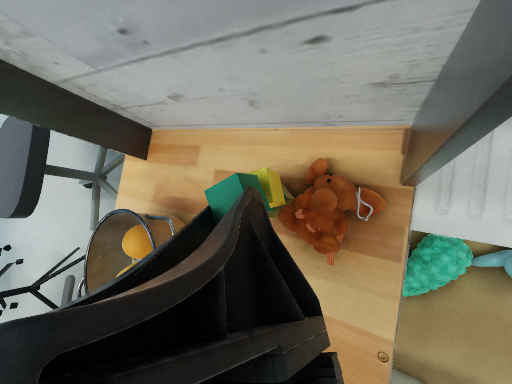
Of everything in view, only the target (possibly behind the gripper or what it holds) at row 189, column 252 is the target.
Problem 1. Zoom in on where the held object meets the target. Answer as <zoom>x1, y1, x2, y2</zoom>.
<zoom>170, 120, 310, 260</zoom>
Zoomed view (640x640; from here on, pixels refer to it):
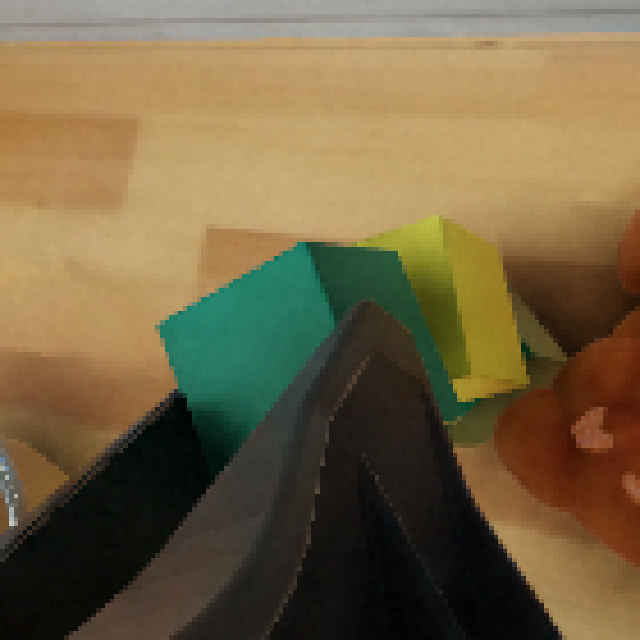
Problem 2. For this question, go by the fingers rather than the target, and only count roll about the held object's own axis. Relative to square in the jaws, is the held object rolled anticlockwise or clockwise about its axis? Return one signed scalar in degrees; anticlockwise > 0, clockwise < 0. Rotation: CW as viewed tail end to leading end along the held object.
3
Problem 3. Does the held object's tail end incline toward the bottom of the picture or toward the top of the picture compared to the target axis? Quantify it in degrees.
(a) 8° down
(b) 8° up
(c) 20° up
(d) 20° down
a
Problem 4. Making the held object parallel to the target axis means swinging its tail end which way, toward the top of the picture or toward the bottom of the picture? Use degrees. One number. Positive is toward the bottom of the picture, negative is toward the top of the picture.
-8
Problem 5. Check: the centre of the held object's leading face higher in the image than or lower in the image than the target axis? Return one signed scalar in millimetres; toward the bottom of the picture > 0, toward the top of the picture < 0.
9.0
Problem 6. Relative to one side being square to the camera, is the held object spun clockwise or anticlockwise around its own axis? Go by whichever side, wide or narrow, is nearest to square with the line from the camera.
anticlockwise
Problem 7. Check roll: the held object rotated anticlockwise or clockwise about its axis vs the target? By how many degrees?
anticlockwise, 9°
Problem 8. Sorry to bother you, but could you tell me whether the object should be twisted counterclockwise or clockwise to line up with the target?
Clockwise
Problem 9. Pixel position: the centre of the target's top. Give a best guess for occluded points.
[378, 315]
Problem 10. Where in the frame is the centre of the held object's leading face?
[360, 366]
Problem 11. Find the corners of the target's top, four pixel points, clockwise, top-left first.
[292, 261], [439, 211], [474, 375], [319, 416]
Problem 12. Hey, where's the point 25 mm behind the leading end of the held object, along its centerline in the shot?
[277, 377]
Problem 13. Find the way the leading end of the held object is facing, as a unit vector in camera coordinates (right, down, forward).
[0.44, -0.03, 0.90]
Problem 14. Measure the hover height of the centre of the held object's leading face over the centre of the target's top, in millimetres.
3.9 mm
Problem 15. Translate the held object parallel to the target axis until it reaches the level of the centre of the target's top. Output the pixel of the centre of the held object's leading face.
[371, 367]
